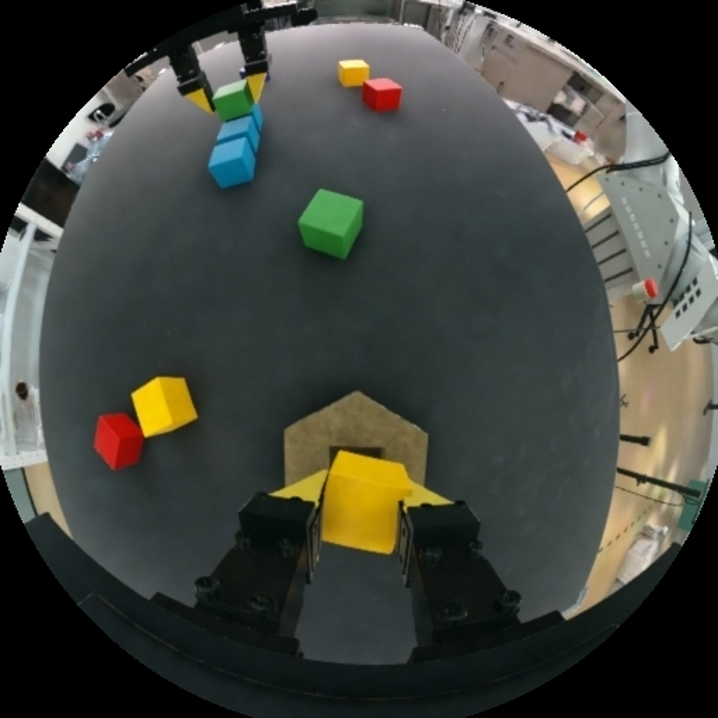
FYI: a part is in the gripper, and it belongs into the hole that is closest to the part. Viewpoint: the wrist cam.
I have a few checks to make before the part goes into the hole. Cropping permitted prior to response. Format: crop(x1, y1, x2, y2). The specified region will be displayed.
crop(290, 380, 440, 530)
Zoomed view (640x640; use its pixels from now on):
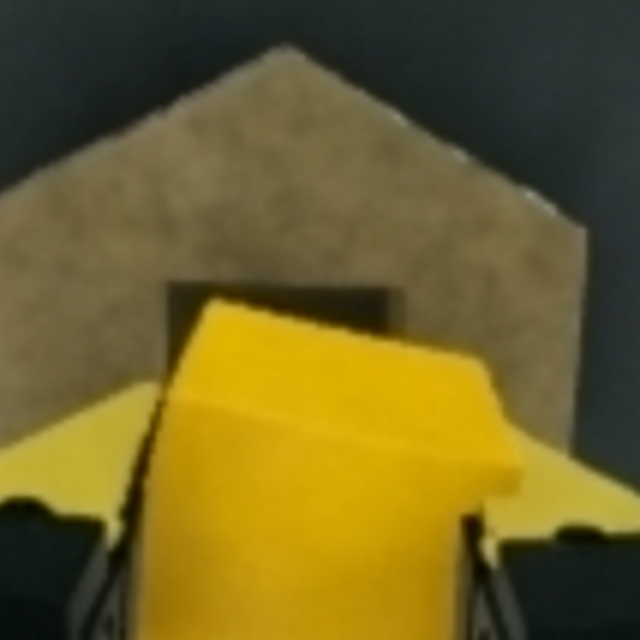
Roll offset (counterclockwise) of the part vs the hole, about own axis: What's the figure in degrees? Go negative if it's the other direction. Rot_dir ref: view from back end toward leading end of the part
-11
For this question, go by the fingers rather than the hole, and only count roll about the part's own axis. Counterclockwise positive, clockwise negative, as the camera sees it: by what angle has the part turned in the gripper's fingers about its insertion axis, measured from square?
-11°
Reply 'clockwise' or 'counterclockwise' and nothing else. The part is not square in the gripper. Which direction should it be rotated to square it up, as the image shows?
counterclockwise
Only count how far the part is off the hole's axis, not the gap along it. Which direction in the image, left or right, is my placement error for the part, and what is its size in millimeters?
Right, 3.8 mm
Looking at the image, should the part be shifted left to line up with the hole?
Yes
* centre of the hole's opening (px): [276, 400]
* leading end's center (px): [313, 454]
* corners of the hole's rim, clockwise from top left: [154, 279], [406, 286], [393, 509], [152, 503]
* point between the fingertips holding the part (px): [307, 481]
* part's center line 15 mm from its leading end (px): [310, 512]
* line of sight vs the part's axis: 23°
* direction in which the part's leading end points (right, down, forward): [0.04, 0.10, 0.99]
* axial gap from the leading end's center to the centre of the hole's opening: 18.7 mm
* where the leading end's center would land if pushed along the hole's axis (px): [307, 396]
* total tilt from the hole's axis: 4°
